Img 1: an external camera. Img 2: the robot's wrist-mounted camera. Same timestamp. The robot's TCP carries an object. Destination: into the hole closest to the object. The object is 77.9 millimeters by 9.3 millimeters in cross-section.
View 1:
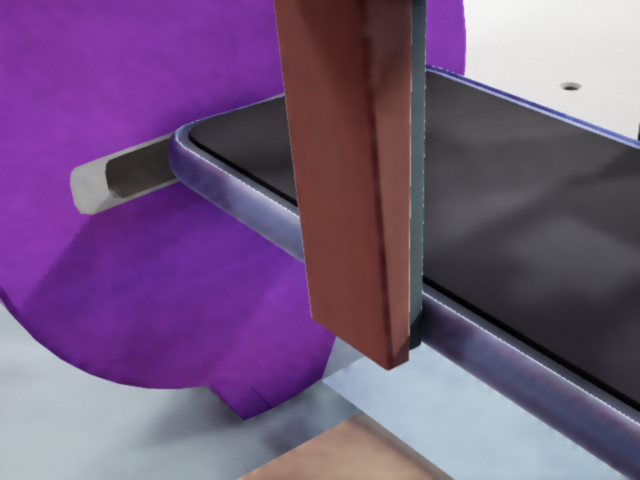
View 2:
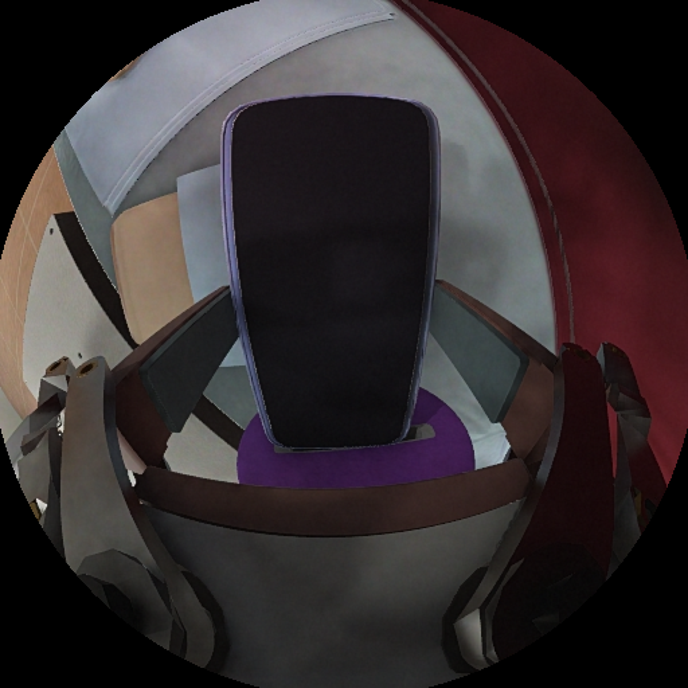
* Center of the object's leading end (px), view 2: [338, 444]
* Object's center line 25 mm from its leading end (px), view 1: [358, 138]
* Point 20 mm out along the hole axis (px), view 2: [356, 416]
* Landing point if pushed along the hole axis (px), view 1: [292, 106]
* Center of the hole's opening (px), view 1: [256, 127]
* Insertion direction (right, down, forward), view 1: [-0.61, -0.38, 0.70]
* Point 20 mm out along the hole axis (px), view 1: [307, 154]
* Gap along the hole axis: 0.4 mm
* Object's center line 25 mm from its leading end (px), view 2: [336, 413]
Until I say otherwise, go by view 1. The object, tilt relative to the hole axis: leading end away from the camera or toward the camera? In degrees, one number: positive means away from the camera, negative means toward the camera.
1
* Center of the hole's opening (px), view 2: [356, 440]
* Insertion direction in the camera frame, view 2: [0.02, 0.89, 0.46]
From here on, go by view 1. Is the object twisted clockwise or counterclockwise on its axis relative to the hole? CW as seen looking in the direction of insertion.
Clockwise
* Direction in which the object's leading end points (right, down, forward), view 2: [0.01, 0.88, 0.47]
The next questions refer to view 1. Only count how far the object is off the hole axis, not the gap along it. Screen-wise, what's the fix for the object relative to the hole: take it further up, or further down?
Take it further down on the screen.
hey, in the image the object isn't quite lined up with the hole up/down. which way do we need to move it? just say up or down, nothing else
down
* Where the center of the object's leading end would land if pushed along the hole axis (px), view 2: [338, 444]
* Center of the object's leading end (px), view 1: [293, 107]
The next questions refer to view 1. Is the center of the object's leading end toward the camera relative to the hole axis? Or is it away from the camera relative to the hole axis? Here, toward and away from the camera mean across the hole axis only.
Away
